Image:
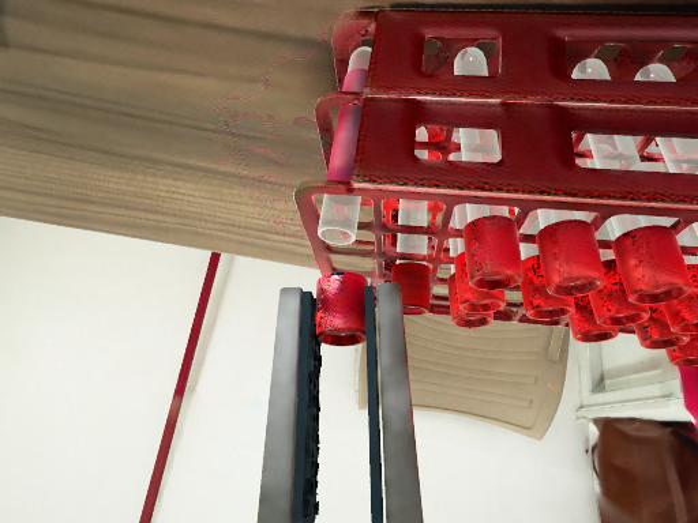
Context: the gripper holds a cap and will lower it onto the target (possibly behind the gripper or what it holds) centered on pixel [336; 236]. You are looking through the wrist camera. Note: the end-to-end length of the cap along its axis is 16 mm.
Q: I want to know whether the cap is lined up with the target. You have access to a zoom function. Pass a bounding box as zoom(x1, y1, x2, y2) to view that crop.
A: zoom(250, 160, 430, 340)
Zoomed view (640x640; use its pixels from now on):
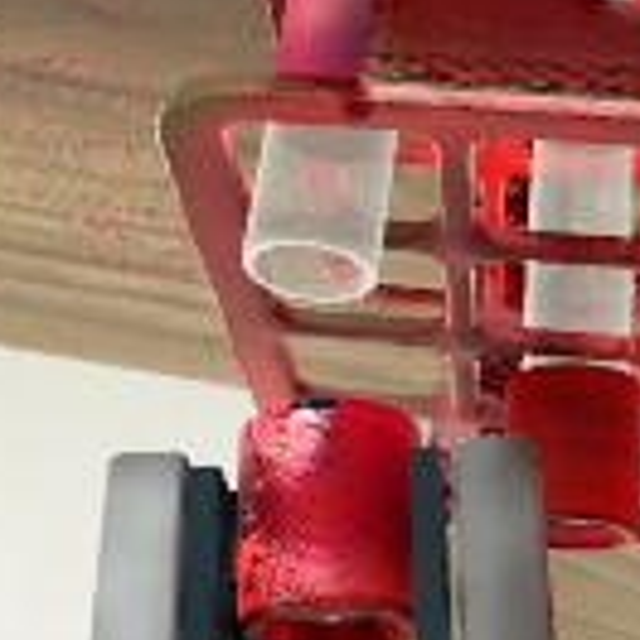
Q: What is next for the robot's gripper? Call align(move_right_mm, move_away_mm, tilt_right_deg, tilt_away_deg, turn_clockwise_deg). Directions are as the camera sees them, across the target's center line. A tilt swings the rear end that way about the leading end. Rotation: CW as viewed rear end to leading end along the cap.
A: align(-3.7, -0.1, -8, 5, 0)
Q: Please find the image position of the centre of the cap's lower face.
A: (330, 435)
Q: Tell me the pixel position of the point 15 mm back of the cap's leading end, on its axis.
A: (330, 617)
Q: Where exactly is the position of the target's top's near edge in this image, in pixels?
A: (313, 240)
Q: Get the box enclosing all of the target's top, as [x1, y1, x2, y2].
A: [240, 239, 377, 303]
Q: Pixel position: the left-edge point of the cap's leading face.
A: (237, 432)
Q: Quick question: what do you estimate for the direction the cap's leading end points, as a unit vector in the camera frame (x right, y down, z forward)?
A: [-0.01, -0.88, 0.47]
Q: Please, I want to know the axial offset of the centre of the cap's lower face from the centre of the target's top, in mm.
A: 13.9 mm
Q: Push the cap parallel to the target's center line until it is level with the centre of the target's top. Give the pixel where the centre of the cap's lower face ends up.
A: (354, 279)
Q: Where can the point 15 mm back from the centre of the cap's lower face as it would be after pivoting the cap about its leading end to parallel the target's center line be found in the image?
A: (302, 620)
